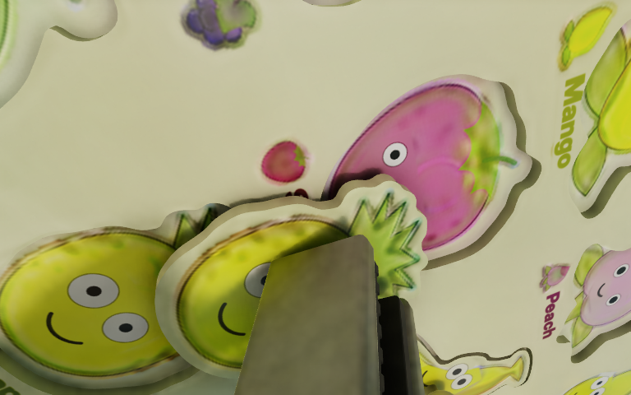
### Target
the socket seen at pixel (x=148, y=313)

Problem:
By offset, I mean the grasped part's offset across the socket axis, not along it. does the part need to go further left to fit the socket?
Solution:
yes
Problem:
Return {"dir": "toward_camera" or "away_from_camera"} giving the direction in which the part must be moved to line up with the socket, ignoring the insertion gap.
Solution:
{"dir": "away_from_camera"}
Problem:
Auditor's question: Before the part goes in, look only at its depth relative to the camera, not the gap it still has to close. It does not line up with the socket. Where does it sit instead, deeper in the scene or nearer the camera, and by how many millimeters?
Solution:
Nearer the camera, 6 mm
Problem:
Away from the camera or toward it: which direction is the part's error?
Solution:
Toward the camera.
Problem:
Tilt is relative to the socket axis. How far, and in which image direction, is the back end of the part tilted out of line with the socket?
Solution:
2° to the right
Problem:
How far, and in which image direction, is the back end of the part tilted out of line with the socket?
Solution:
2° to the right
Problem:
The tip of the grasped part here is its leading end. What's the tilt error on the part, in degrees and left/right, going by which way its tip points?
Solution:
2° left
